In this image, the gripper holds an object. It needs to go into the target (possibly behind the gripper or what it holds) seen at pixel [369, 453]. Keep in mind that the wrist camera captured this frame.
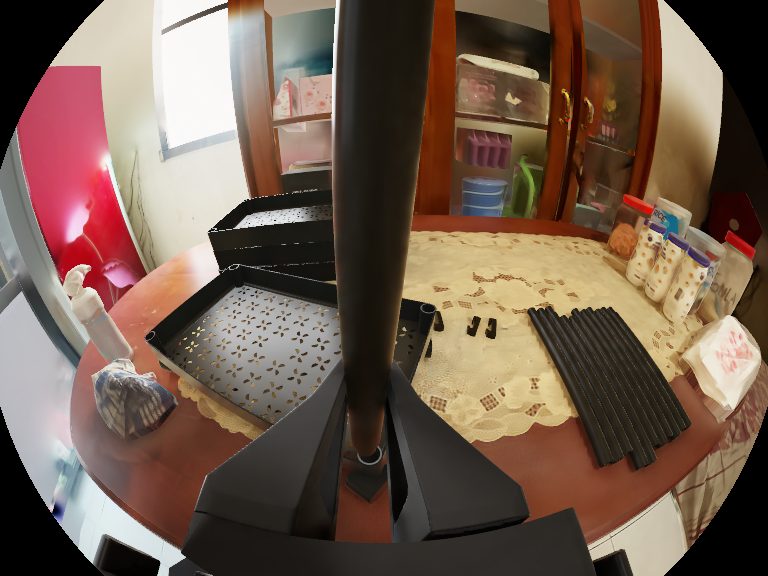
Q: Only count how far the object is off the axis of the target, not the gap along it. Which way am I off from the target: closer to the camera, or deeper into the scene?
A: Closer to the camera.
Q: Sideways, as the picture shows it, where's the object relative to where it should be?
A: Too far left
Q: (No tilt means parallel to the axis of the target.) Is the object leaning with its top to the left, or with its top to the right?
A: Top to the right
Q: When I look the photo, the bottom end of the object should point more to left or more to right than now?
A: right
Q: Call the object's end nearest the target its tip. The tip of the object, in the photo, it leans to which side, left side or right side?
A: left
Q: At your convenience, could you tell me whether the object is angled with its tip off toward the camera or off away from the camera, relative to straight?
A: Away
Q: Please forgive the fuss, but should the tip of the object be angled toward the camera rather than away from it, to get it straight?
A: Yes
